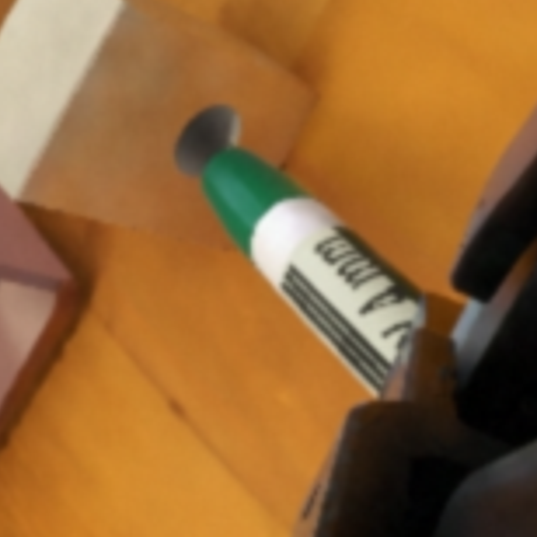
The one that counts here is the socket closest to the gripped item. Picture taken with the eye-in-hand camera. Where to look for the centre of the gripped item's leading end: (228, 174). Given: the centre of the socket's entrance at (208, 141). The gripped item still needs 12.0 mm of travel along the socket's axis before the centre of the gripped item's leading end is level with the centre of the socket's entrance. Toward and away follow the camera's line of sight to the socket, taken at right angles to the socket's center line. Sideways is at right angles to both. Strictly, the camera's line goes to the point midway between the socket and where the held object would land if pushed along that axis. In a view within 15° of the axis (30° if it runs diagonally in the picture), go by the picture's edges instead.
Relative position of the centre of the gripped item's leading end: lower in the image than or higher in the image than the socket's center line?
lower
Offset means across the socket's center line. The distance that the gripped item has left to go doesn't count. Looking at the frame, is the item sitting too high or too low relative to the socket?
Too low
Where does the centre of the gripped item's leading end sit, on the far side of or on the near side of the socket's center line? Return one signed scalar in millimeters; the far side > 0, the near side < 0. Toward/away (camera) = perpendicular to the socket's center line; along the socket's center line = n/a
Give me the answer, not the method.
-2
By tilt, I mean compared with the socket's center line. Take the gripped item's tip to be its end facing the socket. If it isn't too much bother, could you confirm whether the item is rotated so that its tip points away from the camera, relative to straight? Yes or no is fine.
Yes
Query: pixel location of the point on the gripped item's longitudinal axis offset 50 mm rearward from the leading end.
(329, 281)
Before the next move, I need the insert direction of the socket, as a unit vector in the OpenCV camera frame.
[-0.69, -0.47, 0.55]
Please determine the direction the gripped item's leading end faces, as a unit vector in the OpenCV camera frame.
[-0.47, -0.33, 0.82]
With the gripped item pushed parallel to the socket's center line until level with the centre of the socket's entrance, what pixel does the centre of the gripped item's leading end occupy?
(196, 147)
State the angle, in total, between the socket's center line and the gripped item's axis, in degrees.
22 deg
